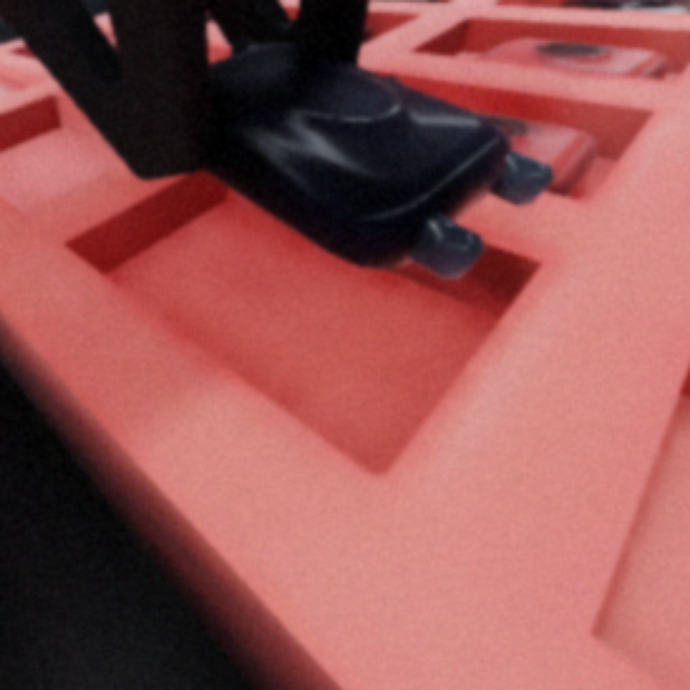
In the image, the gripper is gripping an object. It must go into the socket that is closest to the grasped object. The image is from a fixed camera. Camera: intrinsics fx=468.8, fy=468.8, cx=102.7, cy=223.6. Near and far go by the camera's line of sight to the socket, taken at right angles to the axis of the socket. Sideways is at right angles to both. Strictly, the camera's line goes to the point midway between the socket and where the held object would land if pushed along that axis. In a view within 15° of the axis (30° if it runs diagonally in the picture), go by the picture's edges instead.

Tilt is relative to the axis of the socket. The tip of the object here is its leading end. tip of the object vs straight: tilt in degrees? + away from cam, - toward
+5.0°

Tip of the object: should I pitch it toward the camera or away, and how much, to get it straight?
Toward, 5.0°

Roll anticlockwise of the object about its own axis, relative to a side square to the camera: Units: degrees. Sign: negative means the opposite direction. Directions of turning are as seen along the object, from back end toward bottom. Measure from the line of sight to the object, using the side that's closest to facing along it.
-23.3

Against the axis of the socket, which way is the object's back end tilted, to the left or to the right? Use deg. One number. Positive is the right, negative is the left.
12.1

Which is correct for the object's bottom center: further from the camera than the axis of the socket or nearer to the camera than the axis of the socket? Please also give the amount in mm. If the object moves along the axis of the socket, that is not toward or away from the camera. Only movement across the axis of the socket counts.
further, 2 mm

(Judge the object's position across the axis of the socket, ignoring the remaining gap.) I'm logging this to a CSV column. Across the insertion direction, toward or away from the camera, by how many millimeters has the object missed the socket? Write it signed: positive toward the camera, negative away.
-2
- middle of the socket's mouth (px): (272, 253)
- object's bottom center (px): (308, 155)
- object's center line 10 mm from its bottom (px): (333, 95)
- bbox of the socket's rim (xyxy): [60, 154, 546, 483]
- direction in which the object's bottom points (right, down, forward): [-0.03, 0.73, 0.68]
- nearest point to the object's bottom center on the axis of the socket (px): (280, 161)
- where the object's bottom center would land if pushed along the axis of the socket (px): (297, 248)
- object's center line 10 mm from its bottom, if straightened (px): (316, 91)
